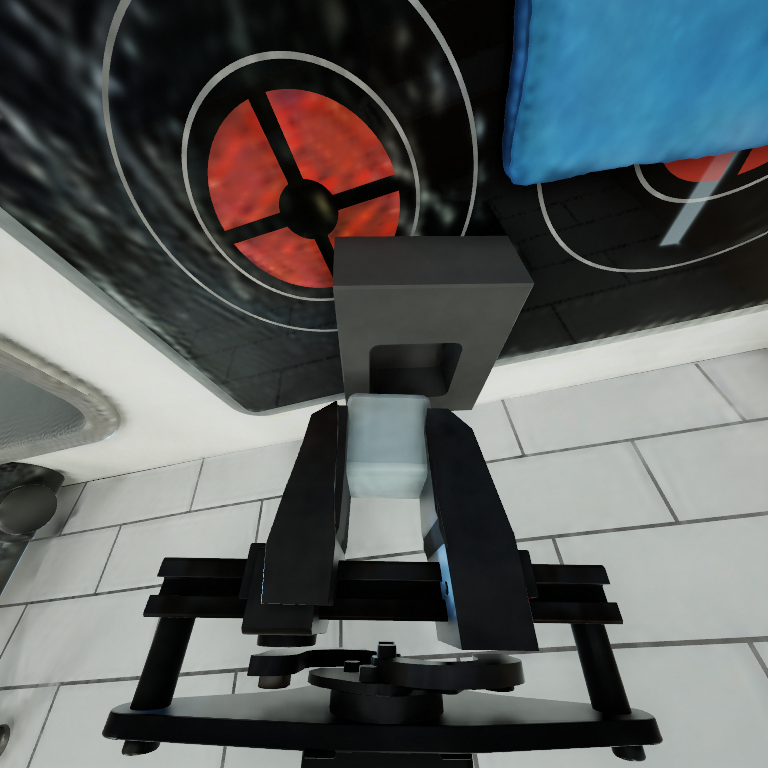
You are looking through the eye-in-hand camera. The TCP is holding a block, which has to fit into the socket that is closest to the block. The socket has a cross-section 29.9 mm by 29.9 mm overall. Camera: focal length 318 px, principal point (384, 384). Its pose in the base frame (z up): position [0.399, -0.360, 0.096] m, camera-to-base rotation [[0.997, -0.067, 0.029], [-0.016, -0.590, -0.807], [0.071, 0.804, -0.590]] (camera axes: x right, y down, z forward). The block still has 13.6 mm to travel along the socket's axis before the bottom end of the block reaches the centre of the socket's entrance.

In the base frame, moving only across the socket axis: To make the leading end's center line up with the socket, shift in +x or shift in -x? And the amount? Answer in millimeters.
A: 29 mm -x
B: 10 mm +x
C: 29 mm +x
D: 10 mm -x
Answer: B
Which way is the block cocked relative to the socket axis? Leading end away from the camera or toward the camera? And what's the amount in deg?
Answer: 0.0°
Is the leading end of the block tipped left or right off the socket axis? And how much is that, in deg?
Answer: right, 4.7°
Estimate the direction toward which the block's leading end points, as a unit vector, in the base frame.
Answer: [0.08, 0.01, -1.00]
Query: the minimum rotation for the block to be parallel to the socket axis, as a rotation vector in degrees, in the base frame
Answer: [0, 5, 0]
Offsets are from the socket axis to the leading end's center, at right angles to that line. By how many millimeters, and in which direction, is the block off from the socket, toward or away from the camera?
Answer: 1 mm away from the camera
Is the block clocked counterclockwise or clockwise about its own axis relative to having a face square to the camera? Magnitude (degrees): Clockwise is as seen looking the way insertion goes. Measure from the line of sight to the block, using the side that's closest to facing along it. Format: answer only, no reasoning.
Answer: clockwise, 2.2°
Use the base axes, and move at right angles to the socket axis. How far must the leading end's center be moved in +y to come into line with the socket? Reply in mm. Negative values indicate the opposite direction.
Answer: +2
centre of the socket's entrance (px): (412, 373)
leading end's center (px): (387, 412)
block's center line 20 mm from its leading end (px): (387, 471)
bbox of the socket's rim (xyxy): [369, 342, 464, 399]
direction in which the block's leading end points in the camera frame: [0.01, -0.81, 0.58]
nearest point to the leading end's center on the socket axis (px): (417, 406)
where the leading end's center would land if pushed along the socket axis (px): (384, 379)
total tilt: 4.7°
